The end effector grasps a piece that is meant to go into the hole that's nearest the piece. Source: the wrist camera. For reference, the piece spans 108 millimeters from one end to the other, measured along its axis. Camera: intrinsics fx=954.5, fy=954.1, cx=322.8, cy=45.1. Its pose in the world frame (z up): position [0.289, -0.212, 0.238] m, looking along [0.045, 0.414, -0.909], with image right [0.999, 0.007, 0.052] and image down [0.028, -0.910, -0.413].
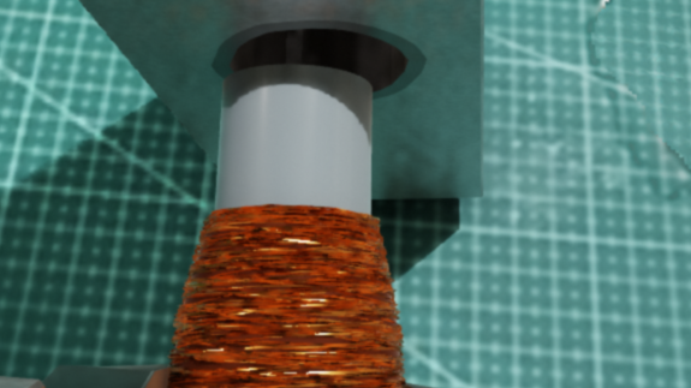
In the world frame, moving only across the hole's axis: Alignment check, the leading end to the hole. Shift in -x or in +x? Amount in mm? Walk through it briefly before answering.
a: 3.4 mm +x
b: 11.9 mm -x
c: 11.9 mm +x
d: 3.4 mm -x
Move right ≈ 3.4 mm, along [1.00, -0.02, 0.03]
Move away from the camera ≈ 0.4 mm, along [0.03, 0.00, -1.00]
x: 3.4 × 1.0 + 0.4 × 0.03 = 3.4 mm
So: a
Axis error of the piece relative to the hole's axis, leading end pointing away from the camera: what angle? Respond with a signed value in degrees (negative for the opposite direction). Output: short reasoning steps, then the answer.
Leading end at (297, 87)
30 mm back along its center line: (290, 271)
If it were straight, that would be at (291, 268)
The difference has a component of 3.5 px away from the camera
At about 1.3 px/mm, that's 3.5 / 1.3 = 2.7 mm
Its rear end leans asin(2.7 / 30) = 5° that way, so its leading end points toward the camera
So: -5
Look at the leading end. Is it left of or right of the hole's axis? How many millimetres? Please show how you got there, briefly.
Leading end at (297, 87), hole at (318, 65)
Gap along the axis ≈ 4.1 mm
Pushed straight in, it lands at (298, 64)
Its miss has a component of 20.2 px left
Scale that way ≈ 5.94 px/mm
Offset = 20.2 / 5.94 = 3.4 mm
So: left, 3.4 mm
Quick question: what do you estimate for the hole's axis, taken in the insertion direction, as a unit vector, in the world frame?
[0.02, 1.00, 0.00]
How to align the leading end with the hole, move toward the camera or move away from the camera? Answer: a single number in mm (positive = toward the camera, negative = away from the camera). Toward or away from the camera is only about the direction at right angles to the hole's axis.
-0.4
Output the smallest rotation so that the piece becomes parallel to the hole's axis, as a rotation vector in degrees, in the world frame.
[-5, 0, 0]
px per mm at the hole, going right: 5.9
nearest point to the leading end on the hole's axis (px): (318, 88)
